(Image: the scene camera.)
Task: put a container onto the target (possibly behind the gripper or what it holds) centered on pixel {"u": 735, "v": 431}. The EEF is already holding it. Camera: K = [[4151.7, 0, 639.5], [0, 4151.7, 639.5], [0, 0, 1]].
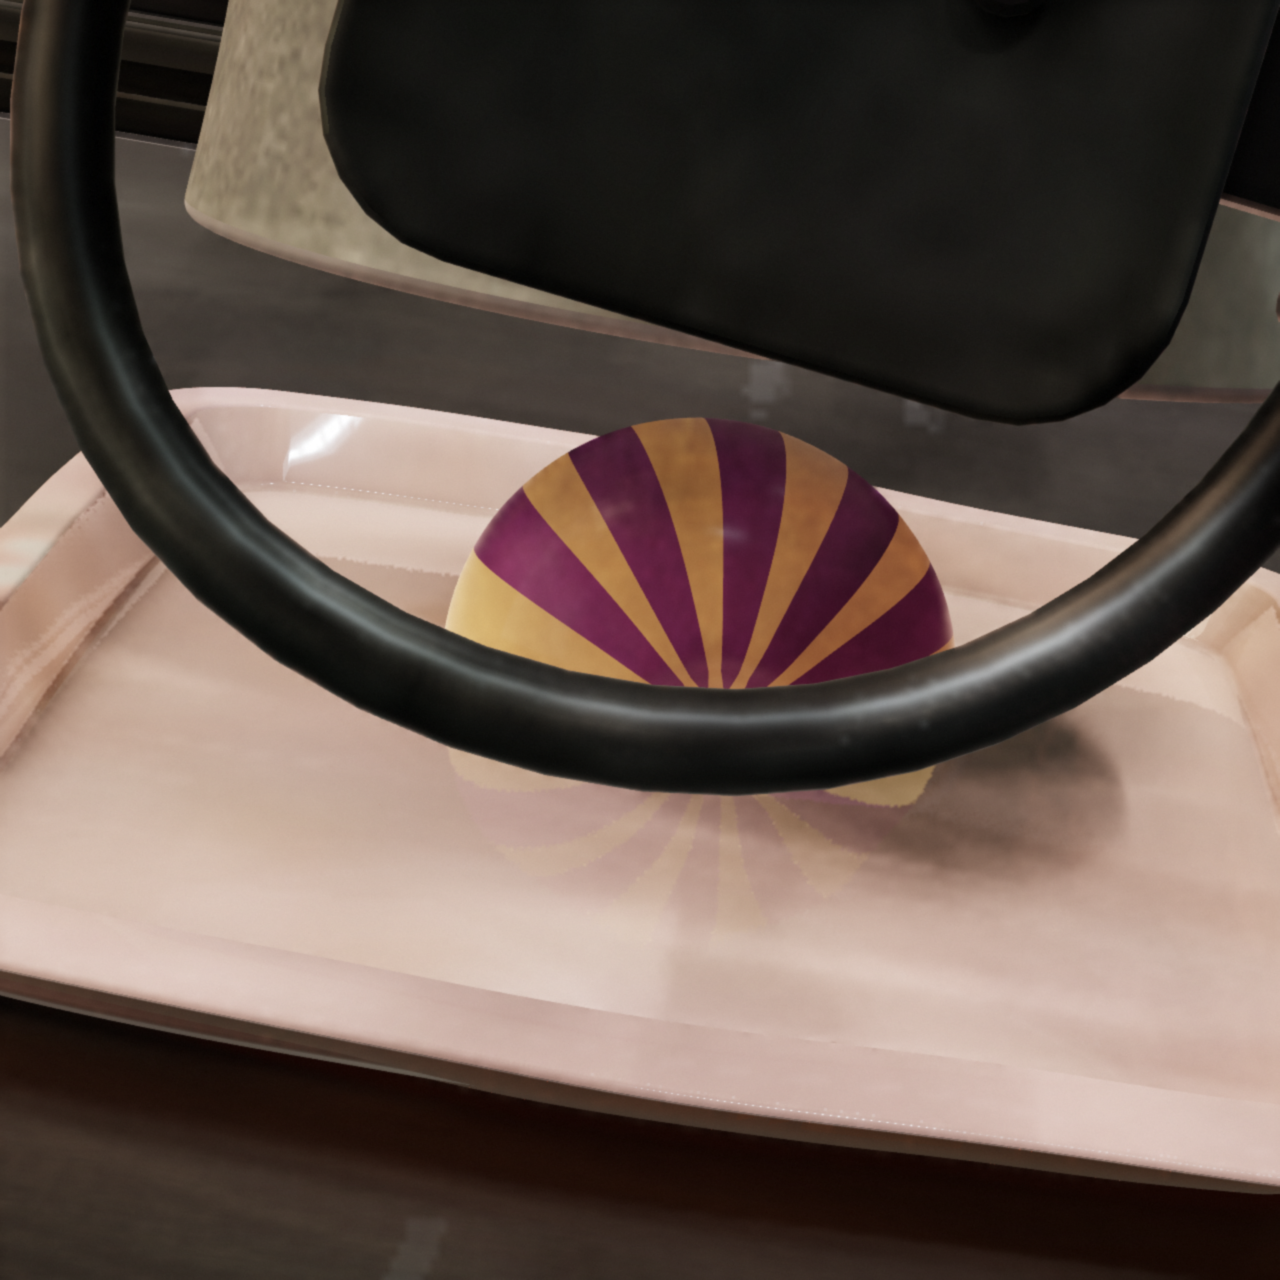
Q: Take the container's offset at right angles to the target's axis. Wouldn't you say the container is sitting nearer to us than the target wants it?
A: Yes
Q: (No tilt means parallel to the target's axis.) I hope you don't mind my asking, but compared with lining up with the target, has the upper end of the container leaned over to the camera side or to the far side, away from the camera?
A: Far side
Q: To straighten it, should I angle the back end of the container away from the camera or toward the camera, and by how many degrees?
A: Toward the camera, 5 degrees
